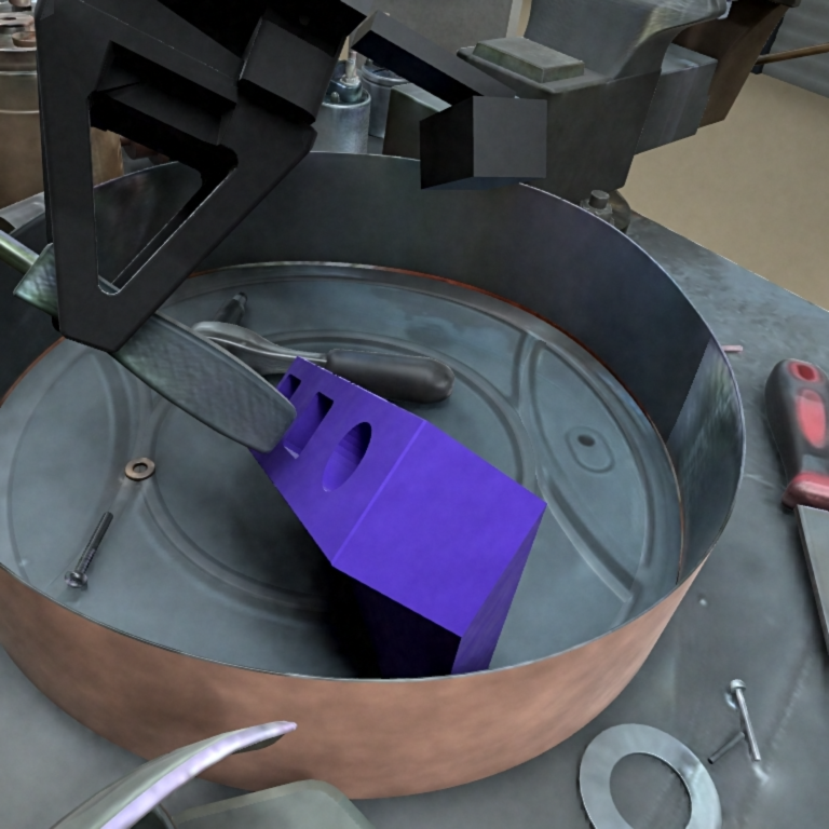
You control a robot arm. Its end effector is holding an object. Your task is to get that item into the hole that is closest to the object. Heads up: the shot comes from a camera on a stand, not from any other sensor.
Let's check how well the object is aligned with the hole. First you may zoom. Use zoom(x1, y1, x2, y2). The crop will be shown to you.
zoom(60, 320, 370, 630)
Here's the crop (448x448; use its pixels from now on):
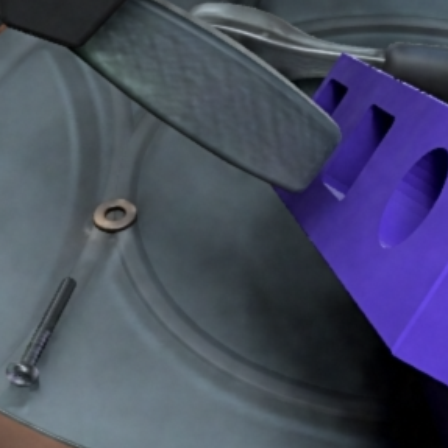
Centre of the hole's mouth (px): (357, 150)
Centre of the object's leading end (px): (320, 159)
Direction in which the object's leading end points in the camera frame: [0.74, 0.54, 0.40]
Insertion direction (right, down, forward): [0.76, 0.52, 0.40]
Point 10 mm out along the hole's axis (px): (319, 126)
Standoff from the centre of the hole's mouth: 6.8 mm
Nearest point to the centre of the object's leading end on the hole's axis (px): (331, 134)
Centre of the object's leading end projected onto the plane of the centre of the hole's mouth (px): (346, 176)
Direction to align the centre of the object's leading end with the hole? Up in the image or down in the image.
Up
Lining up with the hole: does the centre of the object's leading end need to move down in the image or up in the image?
Up
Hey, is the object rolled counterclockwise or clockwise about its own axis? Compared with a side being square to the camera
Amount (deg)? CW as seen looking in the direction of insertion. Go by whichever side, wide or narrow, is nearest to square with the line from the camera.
6° clockwise
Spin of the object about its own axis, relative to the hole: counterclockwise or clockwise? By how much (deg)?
3° clockwise
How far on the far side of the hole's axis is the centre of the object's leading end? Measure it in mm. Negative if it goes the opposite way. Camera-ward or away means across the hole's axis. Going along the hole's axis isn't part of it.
-3.6
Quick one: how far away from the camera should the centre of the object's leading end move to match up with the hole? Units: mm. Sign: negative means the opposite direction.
3.6
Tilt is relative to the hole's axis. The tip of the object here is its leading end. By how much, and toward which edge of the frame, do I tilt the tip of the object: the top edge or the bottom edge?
2° toward the top edge
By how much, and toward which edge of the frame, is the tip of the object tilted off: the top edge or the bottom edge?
2° toward the bottom edge
